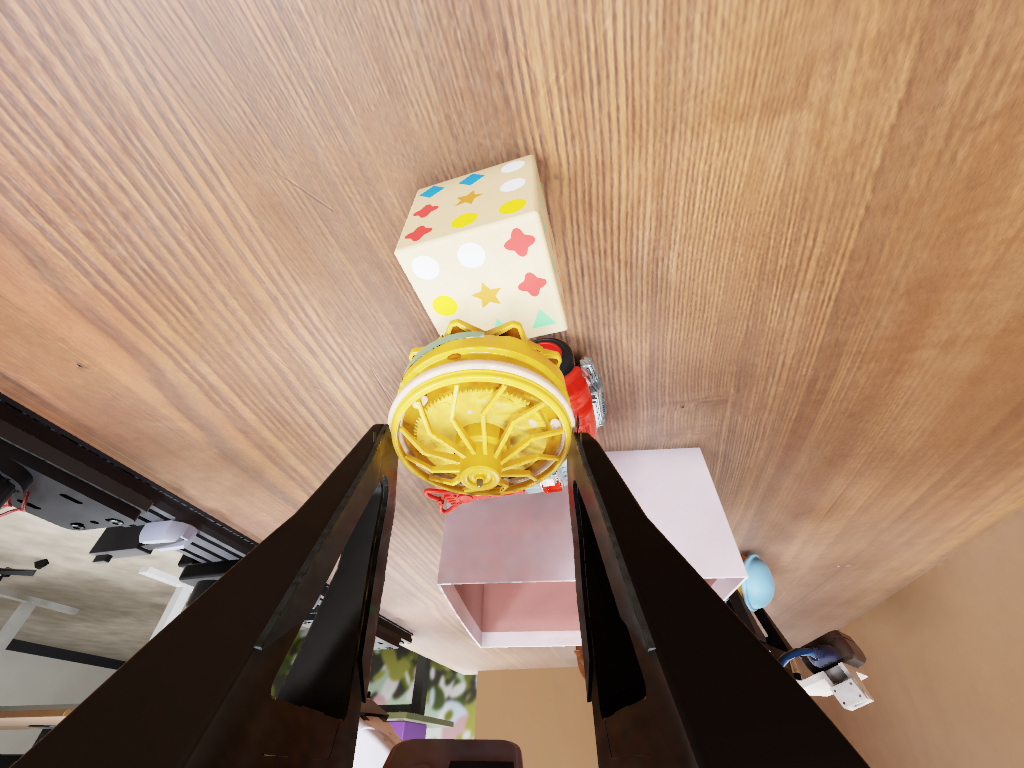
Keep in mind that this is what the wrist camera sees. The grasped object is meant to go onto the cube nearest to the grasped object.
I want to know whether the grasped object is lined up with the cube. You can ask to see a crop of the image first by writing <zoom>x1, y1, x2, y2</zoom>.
<zoom>250, 100, 720, 570</zoom>
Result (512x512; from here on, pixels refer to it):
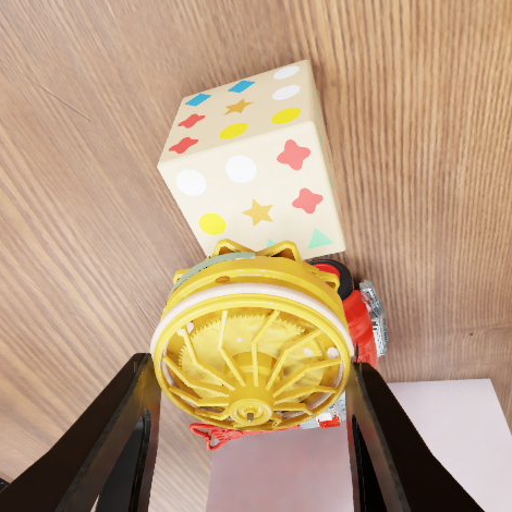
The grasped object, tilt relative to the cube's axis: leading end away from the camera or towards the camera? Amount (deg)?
Away, 6°
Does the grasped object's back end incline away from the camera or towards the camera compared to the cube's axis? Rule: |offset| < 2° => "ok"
Towards
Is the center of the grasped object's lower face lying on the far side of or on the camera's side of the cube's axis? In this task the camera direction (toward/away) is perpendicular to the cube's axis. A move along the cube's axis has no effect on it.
Far side
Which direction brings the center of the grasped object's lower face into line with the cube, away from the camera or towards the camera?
Towards
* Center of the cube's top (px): (259, 213)
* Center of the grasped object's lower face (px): (257, 309)
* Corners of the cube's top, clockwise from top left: (155, 167), (314, 120), (347, 252), (219, 281)
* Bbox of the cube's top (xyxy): [155, 120, 347, 281]
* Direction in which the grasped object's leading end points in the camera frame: [-0.01, -0.65, 0.76]
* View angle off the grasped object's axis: 41°
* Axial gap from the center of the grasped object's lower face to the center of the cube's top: 35 mm
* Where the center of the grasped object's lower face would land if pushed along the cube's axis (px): (261, 233)
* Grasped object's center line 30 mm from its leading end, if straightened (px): (251, 399)
